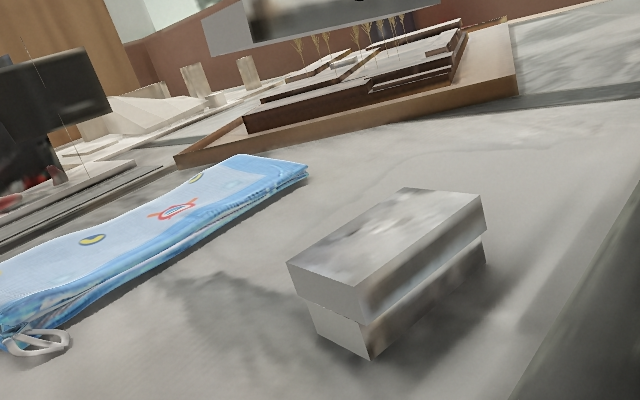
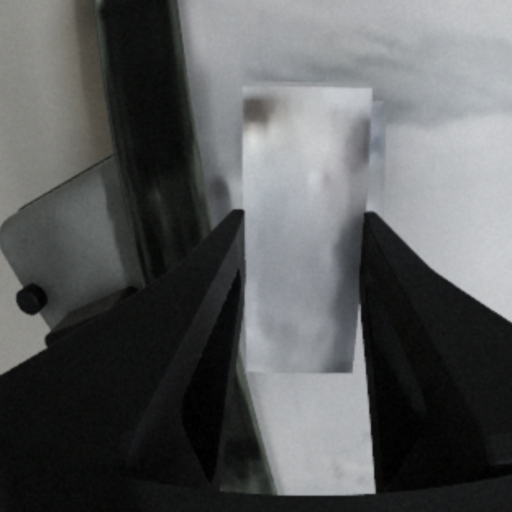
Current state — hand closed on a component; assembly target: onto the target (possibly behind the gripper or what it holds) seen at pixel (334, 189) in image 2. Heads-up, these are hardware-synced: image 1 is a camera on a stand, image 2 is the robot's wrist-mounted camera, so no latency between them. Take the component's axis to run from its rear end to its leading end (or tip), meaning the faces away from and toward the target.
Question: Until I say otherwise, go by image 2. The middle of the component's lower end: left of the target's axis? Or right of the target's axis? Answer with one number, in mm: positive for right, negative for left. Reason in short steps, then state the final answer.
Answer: Leading end at (303, 231), target at (334, 189)
Gap along the axis ≈ 84.6 mm
Pushed straight on, it lands at (301, 169)
Its miss has a component of 33.2 px left
Scale that way ≈ 2.27 px/mm
Offset = 33.2 / 2.27 = 14.6 mm
Answer: -14.6
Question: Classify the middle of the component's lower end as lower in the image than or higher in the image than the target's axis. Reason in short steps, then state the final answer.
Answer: Leading end at (303, 231), target at (334, 189)
Gap along the axis ≈ 84.6 mm
Pushed straight on, it lands at (301, 169)
Its miss has a component of 19.8 px up in the image
Scale that way ≈ 2.2 px/mm
Offset = 19.8 / 2.2 = 9.0 mm
Answer: Higher
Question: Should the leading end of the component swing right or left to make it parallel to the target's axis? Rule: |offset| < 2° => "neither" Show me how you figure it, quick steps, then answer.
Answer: Leading end at (303, 231)
10 mm back along its center line: (303, 247)
If it were straight, that would be at (303, 244)
The difference has a component of 0.2 px left
At about 4.12 px/mm, that's 0.2 / 4.12 = 0.0 mm
Its rear end leans asin(0.0 / 10) = 0° that way
Answer: neither
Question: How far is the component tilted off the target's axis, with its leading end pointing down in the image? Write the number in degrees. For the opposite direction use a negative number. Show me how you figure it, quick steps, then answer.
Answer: Leading end at (303, 231)
10 mm back along its center line: (303, 247)
If it were straight, that would be at (303, 244)
The difference has a component of 3.3 px down in the image
At about 3.77 px/mm, that's 3.3 / 3.77 = 0.9 mm
Its rear end leans asin(0.9 / 10) = 5° that way, so its leading end points up in the image
Answer: -5
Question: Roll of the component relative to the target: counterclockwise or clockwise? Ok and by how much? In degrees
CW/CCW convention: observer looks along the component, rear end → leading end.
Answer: 1° clockwise
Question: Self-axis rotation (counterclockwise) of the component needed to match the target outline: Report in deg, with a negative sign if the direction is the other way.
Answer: 1
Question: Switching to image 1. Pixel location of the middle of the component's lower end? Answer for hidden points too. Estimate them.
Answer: (332, 28)
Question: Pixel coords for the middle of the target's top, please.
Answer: (383, 228)
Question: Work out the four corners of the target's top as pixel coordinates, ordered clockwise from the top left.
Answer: (284, 262), (403, 186), (481, 194), (353, 287)
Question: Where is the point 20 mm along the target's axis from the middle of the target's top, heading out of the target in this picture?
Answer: (371, 186)
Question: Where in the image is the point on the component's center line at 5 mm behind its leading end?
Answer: (328, 13)
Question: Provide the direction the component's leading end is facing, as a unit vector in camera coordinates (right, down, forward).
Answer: [0.23, 0.93, 0.29]
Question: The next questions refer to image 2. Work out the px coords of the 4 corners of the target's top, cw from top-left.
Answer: (281, 102), (387, 101), (382, 268), (283, 270)
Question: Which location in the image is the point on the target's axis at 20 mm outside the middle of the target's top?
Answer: (338, 201)
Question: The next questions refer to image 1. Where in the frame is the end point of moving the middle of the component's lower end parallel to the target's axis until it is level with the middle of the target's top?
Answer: (393, 243)
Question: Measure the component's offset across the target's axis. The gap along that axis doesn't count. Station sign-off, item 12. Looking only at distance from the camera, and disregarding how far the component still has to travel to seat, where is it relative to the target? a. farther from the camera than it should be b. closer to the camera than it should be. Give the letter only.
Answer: b
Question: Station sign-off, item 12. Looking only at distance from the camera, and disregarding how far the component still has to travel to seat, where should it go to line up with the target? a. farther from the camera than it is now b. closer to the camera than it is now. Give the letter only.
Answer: a
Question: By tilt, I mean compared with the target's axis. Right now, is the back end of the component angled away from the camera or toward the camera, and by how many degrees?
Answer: Away from the camera, 3 degrees
